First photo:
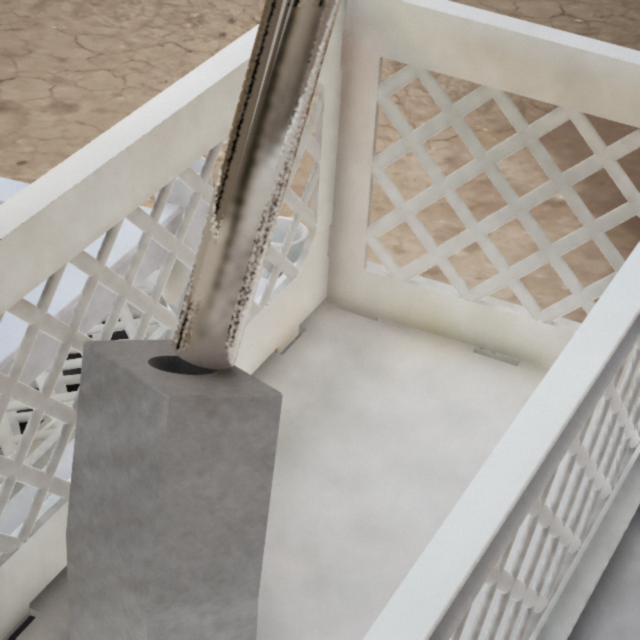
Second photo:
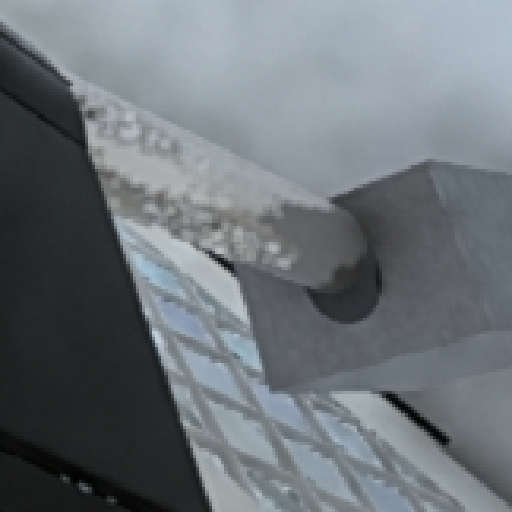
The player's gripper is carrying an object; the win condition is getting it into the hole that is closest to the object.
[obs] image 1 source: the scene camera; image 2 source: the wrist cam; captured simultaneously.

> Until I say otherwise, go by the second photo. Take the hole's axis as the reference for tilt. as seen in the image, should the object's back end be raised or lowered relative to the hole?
it should be lowered.

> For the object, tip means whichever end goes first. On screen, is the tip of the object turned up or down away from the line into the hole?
down

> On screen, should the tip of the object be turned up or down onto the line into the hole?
up

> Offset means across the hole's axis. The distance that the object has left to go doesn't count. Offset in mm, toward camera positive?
-1.1 mm

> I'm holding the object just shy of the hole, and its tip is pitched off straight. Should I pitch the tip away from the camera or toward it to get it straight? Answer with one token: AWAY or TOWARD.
TOWARD

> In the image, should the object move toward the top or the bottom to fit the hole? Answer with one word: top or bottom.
bottom

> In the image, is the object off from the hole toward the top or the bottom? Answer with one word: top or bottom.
top

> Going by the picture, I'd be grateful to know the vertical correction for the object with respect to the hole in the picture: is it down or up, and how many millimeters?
Down, 4.6 mm
